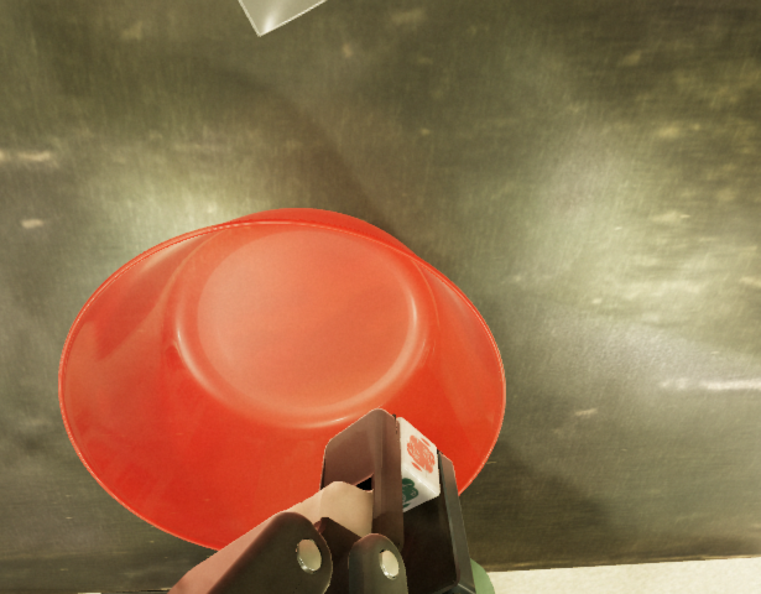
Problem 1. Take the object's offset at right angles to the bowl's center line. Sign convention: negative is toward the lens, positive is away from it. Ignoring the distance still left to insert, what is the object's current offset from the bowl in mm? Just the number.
4

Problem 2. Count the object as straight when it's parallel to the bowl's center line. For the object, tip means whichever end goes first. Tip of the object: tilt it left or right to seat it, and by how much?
Left by 4°

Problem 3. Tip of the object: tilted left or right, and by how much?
Right by 4°

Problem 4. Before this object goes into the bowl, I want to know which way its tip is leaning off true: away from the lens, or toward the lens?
Toward the lens

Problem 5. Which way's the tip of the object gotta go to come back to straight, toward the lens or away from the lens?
Away

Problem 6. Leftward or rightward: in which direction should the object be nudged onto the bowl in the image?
Leftward

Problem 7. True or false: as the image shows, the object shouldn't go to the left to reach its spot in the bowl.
False
